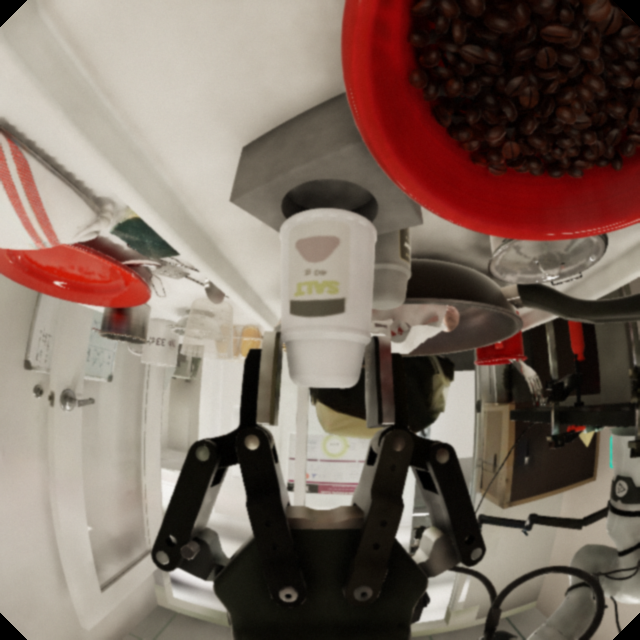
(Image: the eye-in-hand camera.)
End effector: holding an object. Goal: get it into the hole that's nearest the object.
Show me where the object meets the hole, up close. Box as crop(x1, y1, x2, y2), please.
crop(190, 90, 520, 420)
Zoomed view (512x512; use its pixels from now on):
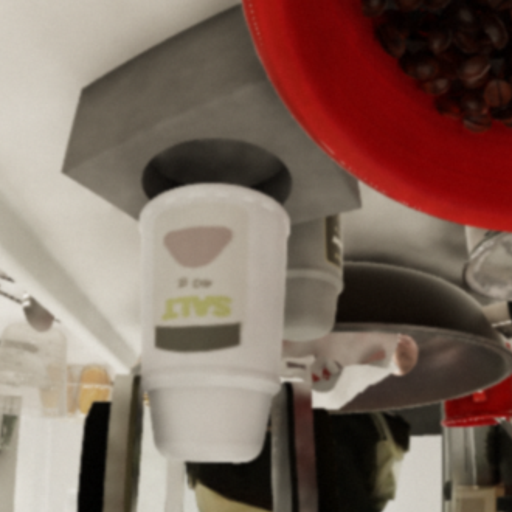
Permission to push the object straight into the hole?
Yes. It's lined up and straight, so push it straight in.
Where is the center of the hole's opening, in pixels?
(216, 186)
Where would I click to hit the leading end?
(214, 224)
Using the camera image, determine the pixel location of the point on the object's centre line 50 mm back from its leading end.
(210, 386)
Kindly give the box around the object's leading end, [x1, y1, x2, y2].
[139, 182, 289, 256]
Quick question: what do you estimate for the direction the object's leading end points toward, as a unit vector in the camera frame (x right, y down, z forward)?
[0.03, -0.97, 0.23]
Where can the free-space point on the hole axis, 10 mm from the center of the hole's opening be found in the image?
(216, 212)
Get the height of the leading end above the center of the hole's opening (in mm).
14.6 mm
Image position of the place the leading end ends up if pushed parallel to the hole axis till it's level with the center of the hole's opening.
(215, 186)
